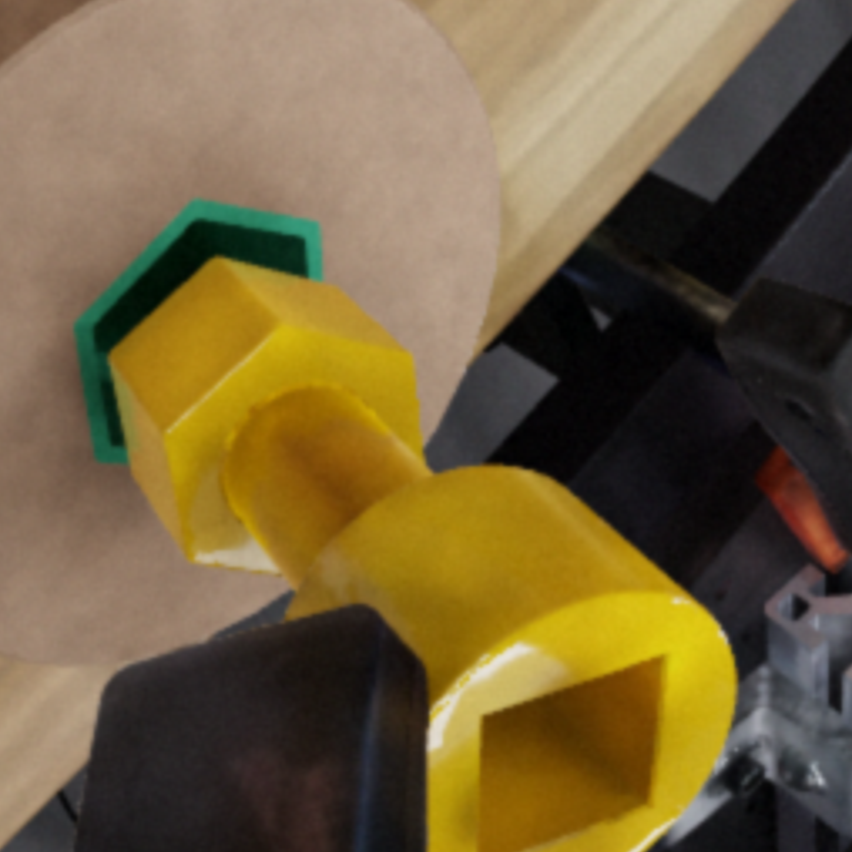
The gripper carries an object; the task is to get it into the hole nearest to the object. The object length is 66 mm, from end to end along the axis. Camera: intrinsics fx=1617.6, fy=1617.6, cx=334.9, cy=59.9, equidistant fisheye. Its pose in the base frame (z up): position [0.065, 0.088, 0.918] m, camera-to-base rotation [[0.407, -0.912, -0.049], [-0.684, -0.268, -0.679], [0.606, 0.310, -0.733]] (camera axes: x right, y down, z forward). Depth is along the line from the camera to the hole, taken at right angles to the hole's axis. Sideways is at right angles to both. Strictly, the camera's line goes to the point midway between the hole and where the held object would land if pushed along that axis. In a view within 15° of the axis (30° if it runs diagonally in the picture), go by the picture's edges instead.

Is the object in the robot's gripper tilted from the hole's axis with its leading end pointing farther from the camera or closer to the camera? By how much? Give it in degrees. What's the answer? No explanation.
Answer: farther, 14°

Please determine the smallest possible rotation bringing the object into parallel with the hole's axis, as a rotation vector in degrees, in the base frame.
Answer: [15, 1, 0]

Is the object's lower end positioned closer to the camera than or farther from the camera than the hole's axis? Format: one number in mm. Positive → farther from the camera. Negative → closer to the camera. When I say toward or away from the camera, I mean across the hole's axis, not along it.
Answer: -0.3

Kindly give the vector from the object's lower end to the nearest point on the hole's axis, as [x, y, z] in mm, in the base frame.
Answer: [1.3, -0.8, 0.0]

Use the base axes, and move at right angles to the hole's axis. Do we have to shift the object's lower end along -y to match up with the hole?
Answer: yes

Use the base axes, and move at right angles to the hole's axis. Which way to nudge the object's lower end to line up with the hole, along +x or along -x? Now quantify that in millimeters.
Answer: +x, 1.3 mm
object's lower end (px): x=234, y=380
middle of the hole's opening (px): x=208, y=341
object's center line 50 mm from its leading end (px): x=462, y=648
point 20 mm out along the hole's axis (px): x=323, y=431
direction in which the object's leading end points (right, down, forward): [-0.40, -0.25, 0.88]
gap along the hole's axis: 6.7 mm
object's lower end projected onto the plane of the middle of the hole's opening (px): x=198, y=351
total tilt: 15°
